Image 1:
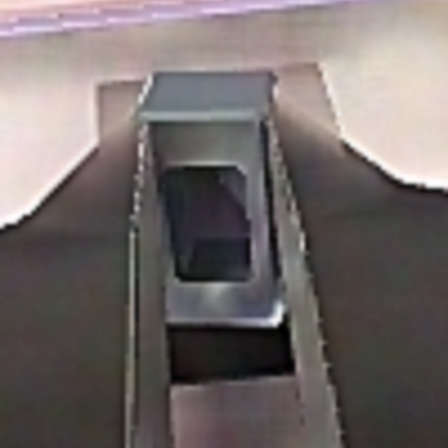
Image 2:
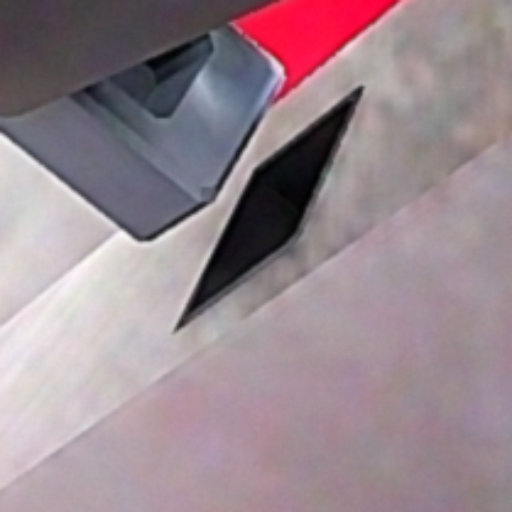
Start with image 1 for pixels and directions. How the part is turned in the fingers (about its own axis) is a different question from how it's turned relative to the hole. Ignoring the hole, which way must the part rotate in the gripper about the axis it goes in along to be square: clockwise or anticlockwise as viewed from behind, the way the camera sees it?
anticlockwise
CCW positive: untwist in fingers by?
+11°
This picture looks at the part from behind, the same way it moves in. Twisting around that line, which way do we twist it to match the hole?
Counterclockwise.
